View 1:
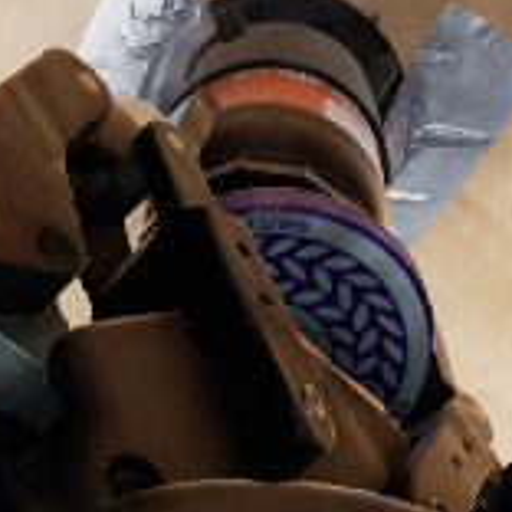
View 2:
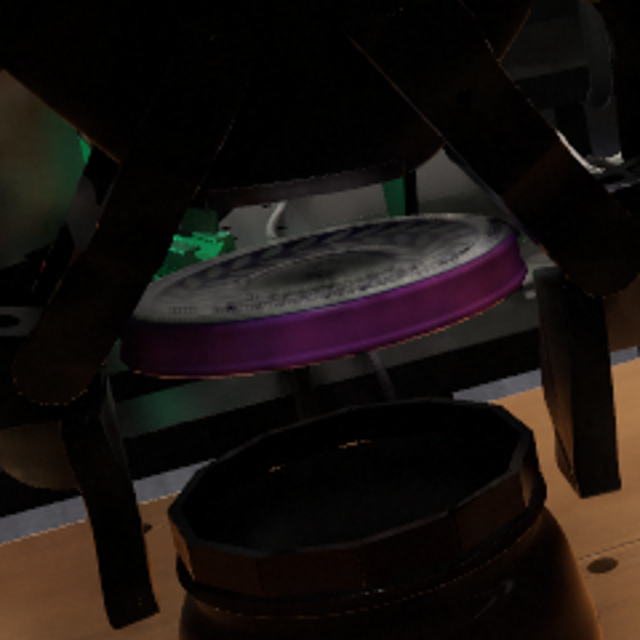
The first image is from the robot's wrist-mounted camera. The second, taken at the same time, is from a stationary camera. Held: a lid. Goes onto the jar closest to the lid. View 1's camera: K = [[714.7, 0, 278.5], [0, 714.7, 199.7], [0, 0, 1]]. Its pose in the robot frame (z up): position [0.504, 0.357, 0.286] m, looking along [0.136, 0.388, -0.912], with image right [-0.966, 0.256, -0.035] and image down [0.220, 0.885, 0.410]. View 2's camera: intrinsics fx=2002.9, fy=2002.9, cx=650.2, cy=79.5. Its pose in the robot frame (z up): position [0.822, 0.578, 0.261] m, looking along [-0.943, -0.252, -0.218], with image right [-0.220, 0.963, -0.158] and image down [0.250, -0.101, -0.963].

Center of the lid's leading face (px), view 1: (271, 336)
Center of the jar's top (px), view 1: (256, 283)
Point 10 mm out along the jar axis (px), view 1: (254, 305)
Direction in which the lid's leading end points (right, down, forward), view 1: [-0.03, -0.36, 0.93]
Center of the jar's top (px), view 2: (352, 469)
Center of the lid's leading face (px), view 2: (327, 312)
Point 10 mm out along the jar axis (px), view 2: (340, 413)
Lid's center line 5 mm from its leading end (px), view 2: (321, 282)
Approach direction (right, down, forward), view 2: [0.16, 0.96, 0.22]
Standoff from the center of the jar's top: 26 mm
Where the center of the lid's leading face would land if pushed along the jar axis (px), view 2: (357, 456)
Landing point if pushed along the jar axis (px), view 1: (276, 274)
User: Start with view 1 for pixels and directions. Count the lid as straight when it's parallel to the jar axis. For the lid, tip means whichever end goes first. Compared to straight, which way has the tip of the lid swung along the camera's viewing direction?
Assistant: Away from the camera
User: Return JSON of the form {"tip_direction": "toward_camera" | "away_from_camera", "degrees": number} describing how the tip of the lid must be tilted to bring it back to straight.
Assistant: {"tip_direction": "toward_camera", "degrees": 3}
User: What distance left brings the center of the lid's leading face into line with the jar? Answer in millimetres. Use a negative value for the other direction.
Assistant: 5
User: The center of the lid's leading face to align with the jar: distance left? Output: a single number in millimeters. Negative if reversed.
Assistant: 5
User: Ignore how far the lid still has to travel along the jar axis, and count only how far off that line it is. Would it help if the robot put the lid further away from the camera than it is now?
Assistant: Yes
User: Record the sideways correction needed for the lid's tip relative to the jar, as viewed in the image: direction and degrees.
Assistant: Right, 4°
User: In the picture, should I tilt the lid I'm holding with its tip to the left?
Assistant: No
